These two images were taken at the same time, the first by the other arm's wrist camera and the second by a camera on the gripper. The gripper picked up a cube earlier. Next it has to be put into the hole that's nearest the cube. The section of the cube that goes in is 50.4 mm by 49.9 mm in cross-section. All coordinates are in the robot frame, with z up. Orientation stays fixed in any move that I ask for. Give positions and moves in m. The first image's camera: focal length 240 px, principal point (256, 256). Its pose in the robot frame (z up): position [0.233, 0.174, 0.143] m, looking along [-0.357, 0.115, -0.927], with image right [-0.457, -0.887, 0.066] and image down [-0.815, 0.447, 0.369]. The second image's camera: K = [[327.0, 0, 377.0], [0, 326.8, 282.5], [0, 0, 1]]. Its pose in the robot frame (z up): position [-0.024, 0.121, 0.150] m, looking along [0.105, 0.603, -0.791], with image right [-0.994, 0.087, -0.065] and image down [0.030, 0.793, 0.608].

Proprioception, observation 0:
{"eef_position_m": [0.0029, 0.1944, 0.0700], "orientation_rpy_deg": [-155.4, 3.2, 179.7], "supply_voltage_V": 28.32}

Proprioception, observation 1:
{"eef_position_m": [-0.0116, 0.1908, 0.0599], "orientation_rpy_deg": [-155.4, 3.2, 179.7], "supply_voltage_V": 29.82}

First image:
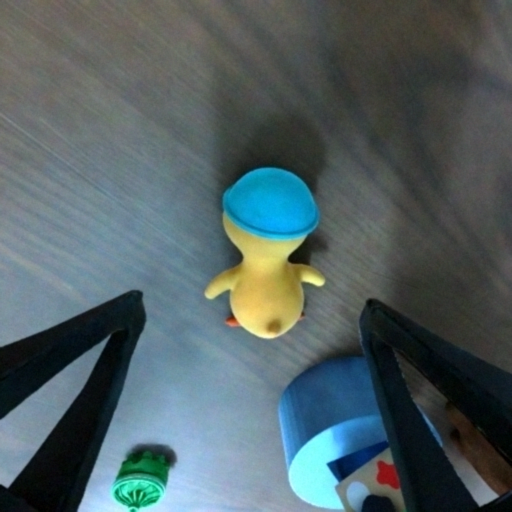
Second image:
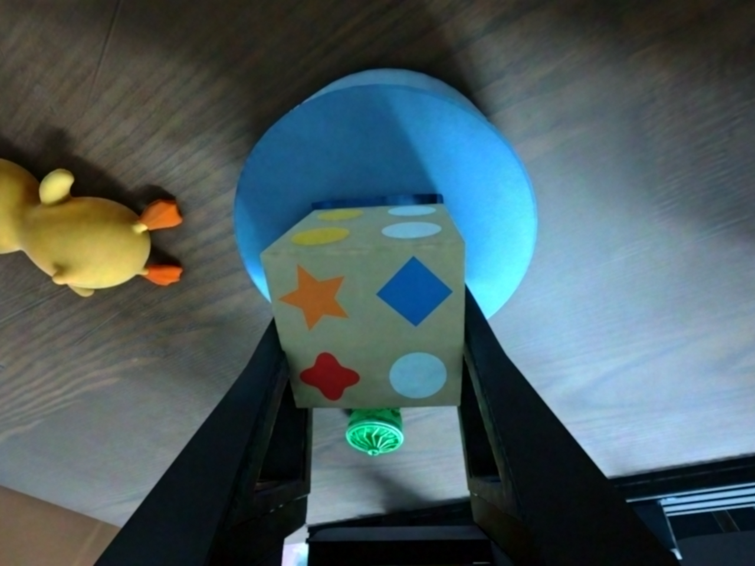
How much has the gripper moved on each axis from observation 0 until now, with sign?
[-0.0145, -0.0036, -0.0101]
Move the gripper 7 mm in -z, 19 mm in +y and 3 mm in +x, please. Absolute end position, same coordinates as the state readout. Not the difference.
[-0.0086, 0.2098, 0.0529]
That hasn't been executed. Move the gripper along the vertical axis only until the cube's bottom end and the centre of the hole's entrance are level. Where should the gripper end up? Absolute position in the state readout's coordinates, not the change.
[-0.0116, 0.1908, 0.0522]
